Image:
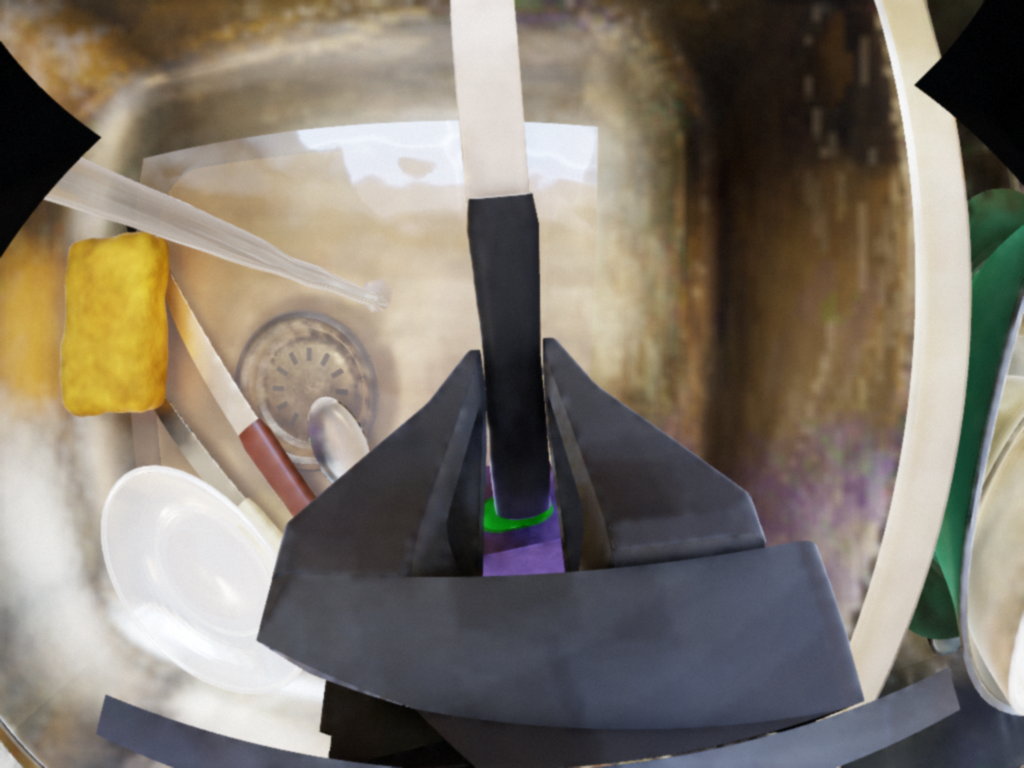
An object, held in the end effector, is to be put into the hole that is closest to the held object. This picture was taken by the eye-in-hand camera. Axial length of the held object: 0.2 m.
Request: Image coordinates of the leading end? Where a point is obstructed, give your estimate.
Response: (523, 512)
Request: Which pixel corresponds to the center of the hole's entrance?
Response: (513, 510)
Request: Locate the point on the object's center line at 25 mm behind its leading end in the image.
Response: (518, 450)
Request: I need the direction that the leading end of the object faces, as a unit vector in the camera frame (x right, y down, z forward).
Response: [0.06, 0.86, 0.51]
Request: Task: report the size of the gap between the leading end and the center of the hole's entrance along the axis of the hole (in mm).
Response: 1.8
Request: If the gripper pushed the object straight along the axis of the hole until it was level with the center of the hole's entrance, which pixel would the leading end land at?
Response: (523, 516)
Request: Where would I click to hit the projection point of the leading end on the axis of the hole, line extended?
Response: (513, 506)
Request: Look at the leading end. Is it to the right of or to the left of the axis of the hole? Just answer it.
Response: right
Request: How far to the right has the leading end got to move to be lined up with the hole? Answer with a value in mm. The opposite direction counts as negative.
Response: -2.7
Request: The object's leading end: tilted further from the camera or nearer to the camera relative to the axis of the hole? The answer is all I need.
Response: further
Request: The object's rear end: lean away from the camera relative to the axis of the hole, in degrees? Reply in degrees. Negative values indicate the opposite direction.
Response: -2
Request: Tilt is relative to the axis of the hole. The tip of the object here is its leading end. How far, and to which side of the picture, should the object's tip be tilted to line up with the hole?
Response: 5° to the right
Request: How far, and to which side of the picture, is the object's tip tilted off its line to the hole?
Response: 5° to the left
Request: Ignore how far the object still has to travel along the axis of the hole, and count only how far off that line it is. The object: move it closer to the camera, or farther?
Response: Farther
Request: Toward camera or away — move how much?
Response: 3.7 mm away from the camera.
